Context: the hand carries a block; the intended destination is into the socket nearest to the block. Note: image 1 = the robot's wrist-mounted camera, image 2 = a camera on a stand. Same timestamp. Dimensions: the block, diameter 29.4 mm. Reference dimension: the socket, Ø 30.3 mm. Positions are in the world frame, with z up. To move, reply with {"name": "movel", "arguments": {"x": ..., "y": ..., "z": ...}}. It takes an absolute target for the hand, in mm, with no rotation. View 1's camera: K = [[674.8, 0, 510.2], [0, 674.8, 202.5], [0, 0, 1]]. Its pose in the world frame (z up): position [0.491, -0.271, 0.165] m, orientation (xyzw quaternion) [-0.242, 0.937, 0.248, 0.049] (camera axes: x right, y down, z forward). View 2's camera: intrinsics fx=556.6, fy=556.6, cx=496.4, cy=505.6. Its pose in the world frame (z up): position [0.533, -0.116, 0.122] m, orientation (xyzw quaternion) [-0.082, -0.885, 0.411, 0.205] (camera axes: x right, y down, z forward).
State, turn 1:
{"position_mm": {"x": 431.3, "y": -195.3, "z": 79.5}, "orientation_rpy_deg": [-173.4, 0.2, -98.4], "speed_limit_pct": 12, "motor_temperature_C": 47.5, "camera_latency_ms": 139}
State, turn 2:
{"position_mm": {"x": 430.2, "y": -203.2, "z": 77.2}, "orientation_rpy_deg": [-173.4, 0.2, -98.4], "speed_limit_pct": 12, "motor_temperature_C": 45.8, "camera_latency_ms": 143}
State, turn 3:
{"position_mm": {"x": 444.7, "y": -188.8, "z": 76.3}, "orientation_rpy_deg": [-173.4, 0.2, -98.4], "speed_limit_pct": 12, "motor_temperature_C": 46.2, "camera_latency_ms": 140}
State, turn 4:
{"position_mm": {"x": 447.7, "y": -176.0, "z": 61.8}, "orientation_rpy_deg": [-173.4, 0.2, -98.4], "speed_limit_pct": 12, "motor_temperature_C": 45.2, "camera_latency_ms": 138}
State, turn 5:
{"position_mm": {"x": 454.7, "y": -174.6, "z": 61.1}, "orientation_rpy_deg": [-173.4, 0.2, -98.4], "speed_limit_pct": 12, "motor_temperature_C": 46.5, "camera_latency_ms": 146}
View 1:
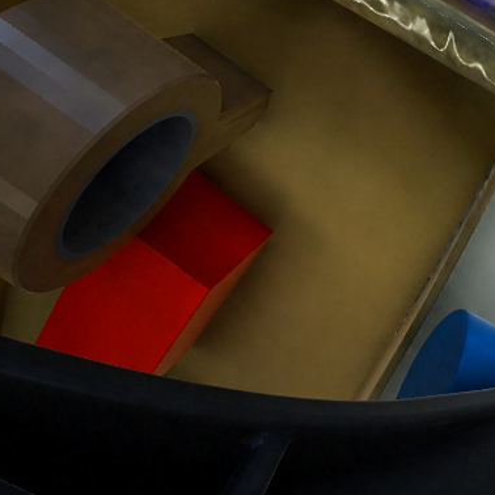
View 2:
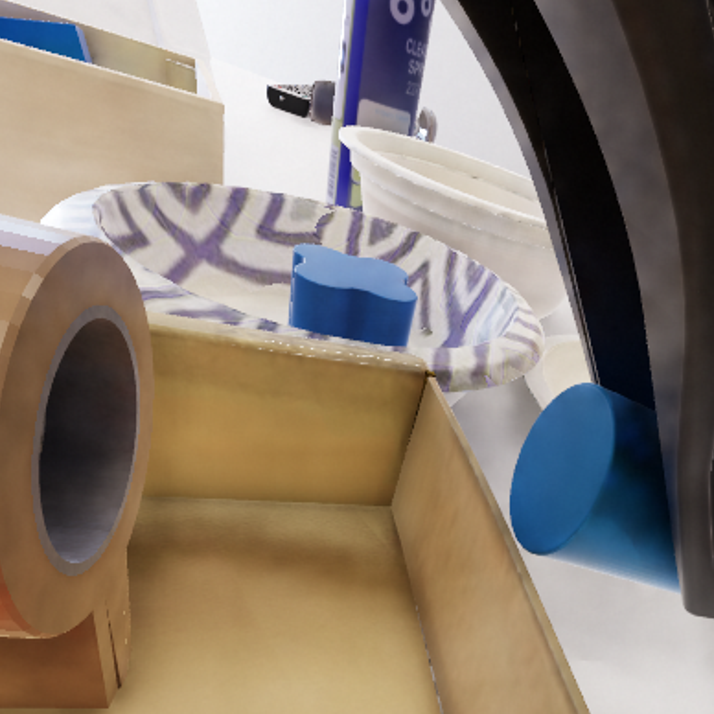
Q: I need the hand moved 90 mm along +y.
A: {"name": "movel", "arguments": {"x": 454.7, "y": -84.6, "z": 61.1}}
